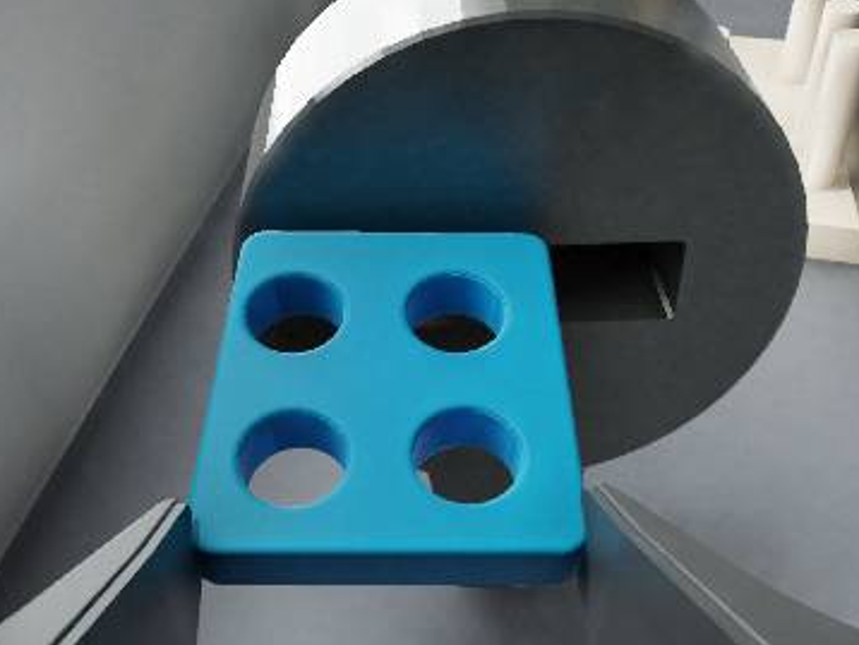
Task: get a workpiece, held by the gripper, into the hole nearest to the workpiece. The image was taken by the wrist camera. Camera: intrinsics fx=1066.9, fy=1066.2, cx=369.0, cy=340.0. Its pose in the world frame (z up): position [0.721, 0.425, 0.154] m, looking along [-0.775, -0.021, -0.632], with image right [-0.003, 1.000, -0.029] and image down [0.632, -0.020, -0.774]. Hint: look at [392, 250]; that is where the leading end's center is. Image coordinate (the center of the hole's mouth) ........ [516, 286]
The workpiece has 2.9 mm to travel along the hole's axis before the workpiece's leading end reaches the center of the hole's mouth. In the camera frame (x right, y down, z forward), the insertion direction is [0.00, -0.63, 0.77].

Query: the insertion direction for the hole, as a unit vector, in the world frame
[-1.00, 0.00, 0.00]
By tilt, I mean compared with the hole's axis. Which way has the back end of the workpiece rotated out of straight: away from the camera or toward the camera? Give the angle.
Away from the camera, 14.4°
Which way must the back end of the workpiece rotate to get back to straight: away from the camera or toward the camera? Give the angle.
Toward the camera, 14.4°
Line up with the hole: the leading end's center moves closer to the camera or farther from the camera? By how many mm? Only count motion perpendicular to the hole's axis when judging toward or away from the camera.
farther, 10.1 mm
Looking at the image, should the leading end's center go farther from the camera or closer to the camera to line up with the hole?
farther
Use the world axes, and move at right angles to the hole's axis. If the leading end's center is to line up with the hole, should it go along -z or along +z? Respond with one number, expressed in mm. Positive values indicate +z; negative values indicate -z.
-8.4
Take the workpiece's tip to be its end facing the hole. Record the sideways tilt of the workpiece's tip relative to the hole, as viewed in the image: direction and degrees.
Right, 2.6°
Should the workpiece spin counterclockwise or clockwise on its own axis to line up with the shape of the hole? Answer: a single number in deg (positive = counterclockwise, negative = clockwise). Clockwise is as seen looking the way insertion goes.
1.2
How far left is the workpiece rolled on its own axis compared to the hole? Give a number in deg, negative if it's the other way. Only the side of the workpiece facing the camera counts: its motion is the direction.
-1.2
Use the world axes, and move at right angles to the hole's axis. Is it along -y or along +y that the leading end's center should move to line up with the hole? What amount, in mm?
+y, 17.0 mm
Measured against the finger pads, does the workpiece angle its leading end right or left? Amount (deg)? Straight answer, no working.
right, 2.6°
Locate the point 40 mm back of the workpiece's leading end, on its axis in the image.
[391, 529]
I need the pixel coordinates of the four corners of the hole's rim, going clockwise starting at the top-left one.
[350, 252], [687, 240], [673, 318], [356, 329]
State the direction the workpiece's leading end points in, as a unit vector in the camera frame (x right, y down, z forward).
[0.02, -0.81, 0.59]
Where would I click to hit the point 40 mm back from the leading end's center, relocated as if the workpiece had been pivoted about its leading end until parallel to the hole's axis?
[397, 473]
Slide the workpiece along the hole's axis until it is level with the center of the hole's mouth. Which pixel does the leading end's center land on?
[391, 238]
